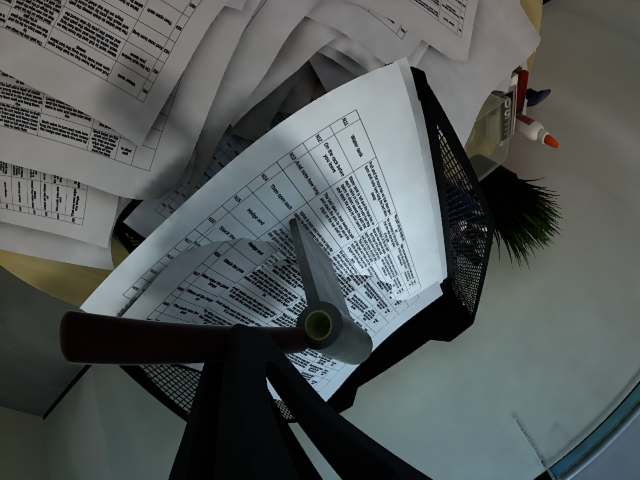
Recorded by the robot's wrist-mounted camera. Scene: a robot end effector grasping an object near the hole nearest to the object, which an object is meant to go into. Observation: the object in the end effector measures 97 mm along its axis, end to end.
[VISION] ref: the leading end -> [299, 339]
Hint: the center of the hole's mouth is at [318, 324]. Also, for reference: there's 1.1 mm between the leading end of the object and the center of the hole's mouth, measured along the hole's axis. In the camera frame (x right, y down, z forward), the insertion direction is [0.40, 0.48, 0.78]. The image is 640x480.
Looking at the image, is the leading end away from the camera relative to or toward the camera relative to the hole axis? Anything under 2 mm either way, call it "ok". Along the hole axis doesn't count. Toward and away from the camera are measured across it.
Away
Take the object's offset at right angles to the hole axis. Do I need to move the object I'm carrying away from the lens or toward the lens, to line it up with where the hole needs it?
I need to move it toward the lens.
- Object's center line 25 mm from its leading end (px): [264, 341]
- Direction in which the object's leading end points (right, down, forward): [0.46, 0.24, 0.85]
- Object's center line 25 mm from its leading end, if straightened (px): [269, 325]
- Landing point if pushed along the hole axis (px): [300, 340]
